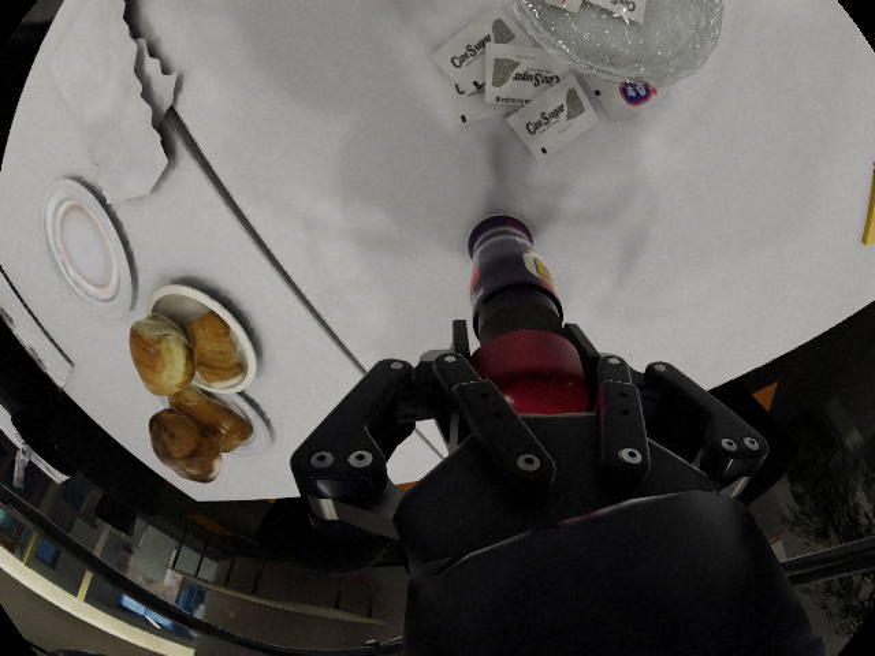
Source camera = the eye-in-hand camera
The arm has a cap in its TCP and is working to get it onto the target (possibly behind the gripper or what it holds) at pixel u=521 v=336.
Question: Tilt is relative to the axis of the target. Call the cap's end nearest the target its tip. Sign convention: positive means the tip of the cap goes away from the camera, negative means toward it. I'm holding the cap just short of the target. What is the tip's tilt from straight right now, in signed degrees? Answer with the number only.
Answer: -3
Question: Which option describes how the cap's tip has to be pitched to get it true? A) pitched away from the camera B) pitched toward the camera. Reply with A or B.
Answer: A
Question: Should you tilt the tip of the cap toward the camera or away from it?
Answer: away
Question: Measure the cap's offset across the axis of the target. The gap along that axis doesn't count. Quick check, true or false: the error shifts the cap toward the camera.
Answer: True
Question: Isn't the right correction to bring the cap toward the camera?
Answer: No
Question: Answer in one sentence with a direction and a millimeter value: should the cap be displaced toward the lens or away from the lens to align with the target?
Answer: It should be displaced 3.3 mm away from the lens.
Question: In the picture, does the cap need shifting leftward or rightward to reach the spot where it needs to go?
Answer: It needs shifting rightward.
